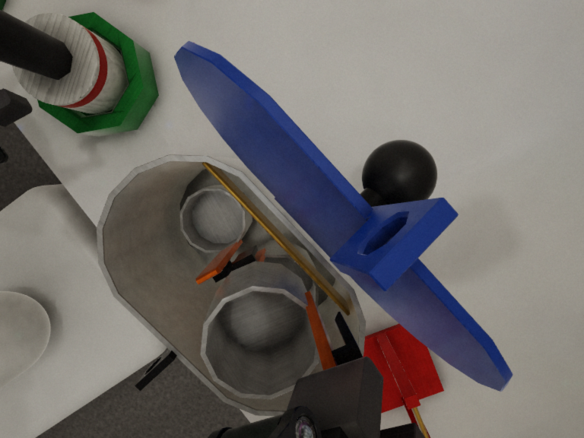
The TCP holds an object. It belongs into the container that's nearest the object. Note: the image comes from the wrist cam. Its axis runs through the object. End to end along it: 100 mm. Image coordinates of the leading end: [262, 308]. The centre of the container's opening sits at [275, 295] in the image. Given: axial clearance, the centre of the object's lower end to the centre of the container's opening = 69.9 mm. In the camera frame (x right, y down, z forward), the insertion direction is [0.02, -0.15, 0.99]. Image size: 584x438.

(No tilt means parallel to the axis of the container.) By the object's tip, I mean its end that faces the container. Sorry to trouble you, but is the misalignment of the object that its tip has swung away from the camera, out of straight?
Yes

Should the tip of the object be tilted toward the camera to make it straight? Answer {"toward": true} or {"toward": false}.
{"toward": true}

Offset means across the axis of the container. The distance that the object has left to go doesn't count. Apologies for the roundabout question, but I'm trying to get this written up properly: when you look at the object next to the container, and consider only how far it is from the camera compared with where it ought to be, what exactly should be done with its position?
Move it farther from the camera

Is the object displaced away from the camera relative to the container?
No

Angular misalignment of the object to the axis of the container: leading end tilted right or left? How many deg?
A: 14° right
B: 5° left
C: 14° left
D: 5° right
B

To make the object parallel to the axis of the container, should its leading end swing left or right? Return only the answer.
right

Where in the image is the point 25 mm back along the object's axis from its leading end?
[262, 331]

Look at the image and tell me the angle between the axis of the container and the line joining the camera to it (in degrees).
21

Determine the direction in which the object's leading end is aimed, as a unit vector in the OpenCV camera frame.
[-0.07, -0.14, 0.99]

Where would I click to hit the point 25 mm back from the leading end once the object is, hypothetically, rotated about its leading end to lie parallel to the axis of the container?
[256, 332]

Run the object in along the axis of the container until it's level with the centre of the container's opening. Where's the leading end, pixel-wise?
[273, 267]
